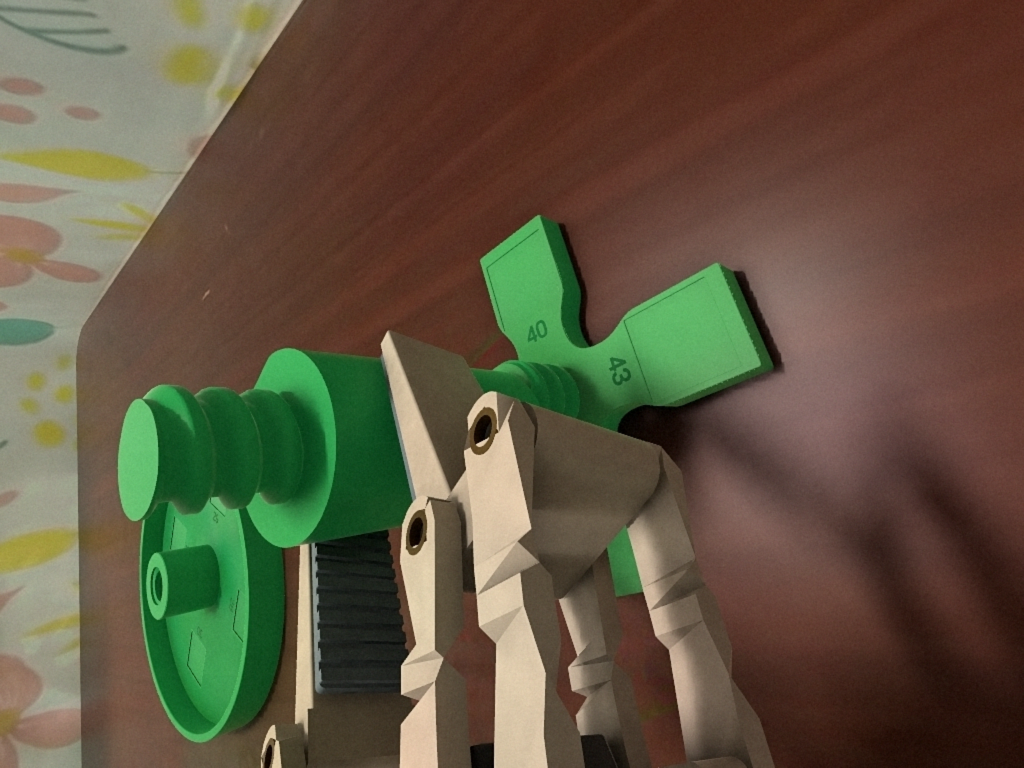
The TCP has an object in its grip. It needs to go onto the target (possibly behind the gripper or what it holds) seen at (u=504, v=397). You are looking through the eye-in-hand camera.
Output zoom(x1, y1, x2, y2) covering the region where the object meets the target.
zoom(220, 320, 570, 670)
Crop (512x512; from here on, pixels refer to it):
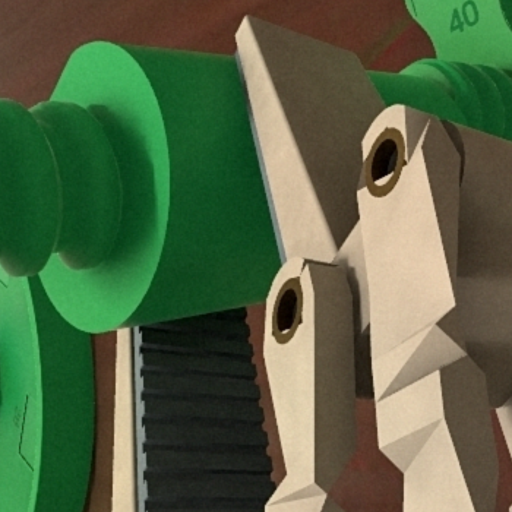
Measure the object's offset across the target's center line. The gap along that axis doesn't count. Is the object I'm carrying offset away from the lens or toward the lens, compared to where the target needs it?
It's offset away from the lens.
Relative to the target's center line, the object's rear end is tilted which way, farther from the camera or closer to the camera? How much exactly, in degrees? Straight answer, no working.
Closer, 1°
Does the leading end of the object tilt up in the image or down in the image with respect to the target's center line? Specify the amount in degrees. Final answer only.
0°
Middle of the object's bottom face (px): (398, 174)
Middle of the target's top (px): (416, 114)
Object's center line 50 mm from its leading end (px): (190, 181)
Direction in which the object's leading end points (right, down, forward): [0.64, 0.05, 0.76]
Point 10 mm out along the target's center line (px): (383, 112)
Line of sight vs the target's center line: 42°
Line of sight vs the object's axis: 42°
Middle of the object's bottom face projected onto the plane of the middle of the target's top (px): (407, 173)
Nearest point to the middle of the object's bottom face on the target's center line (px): (407, 113)
